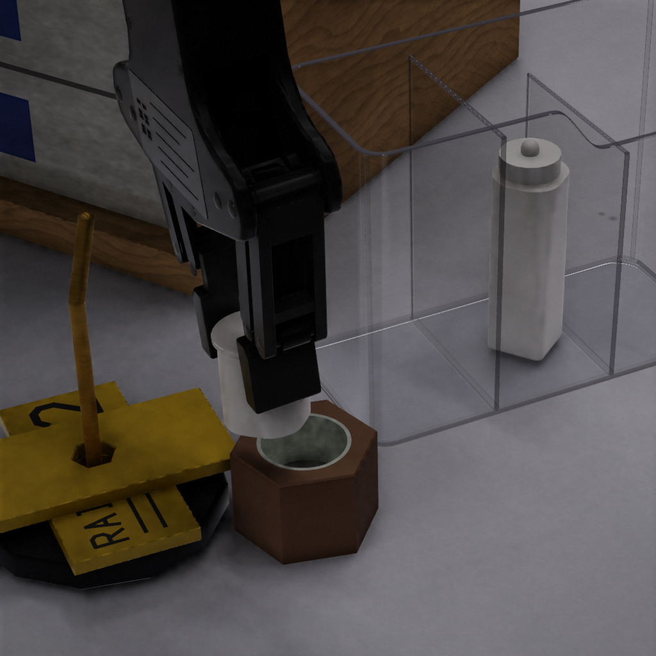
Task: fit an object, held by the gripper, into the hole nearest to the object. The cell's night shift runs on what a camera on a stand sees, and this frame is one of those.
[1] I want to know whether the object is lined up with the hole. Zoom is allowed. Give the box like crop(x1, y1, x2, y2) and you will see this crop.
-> crop(150, 300, 400, 550)
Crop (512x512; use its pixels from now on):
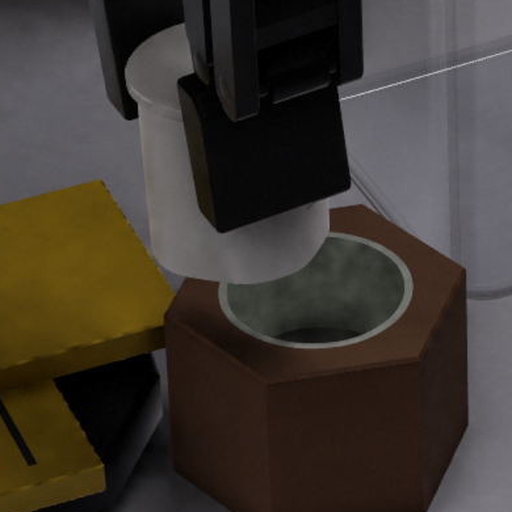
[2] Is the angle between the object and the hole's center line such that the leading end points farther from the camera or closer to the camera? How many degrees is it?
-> Closer, 5°
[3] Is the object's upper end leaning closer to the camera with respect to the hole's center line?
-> No
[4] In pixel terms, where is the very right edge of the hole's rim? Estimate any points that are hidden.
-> x=405, y=284
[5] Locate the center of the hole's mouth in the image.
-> x=315, y=289
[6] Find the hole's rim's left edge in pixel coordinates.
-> x=225, y=293
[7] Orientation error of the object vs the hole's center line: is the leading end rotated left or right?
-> Right
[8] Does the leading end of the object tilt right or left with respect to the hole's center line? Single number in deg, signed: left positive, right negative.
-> -2
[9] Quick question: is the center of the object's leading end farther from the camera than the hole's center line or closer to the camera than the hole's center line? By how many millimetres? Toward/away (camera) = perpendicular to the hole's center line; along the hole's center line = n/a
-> Closer, 11.1 mm
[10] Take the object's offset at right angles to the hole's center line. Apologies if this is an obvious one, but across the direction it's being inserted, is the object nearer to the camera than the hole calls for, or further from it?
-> nearer
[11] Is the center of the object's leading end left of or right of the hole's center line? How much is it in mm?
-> Left, 9.5 mm
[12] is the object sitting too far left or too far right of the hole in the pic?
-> too far left
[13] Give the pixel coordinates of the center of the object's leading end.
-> x=241, y=237
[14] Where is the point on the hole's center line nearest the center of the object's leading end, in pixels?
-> x=311, y=184
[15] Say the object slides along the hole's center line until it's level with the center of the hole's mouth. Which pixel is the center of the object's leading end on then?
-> x=246, y=342
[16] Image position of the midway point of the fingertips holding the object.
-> x=226, y=141
